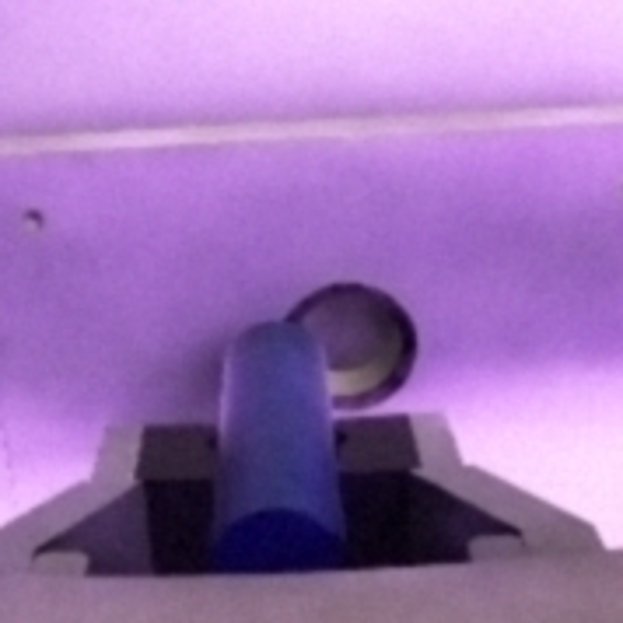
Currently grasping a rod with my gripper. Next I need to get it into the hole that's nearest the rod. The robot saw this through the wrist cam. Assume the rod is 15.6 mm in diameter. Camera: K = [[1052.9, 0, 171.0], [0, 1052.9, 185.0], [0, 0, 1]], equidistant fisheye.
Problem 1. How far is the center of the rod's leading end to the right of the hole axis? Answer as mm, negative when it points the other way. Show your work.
Leading end at (275,365), hole at (346,348)
Gap along the axis ≈ 0.5 mm
Pushed straight in, it lands at (275,363)
Its miss has a component of 71.9 px to the left
Scale that way ≈ 6.54 px/mm
Offset = 71.9 / 6.54 = 11.0 mm
Final answer: -11.0

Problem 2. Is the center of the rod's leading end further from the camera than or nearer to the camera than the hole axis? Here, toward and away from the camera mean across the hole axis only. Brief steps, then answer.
Leading end at (275,365), hole at (346,348)
Gap along the axis ≈ 0.5 mm
Pushed straight in, it lands at (275,363)
Its miss has a component of 8.1 px further from the camera
Scale that way ≈ 5.8 px/mm
Offset = 8.1 / 5.8 = 1.4 mm
Final answer: Further

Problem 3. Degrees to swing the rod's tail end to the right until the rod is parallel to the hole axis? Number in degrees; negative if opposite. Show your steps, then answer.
Leading end at (275,365)
30 mm back along its center line: (277,474)
If it were straight, that would be at (277,473)
The difference has a component of 0.7 px to the right
At about 7.84 px/mm, that's 0.7 / 7.84 = 0.1 mm
Its tail end leans asin(0.1 / 30) = 0° that way
Final answer: 0

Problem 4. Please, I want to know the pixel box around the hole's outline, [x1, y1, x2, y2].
[290, 297, 401, 397]

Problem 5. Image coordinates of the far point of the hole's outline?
(349,397)

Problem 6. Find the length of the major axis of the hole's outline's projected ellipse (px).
112

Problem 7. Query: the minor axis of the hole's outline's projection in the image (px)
98

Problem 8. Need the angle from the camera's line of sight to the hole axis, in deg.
27

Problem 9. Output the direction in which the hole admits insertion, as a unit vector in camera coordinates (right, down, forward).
[0.08, -0.31, 0.95]

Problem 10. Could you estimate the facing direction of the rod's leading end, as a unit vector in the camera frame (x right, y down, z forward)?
[0.08, -0.31, 0.95]
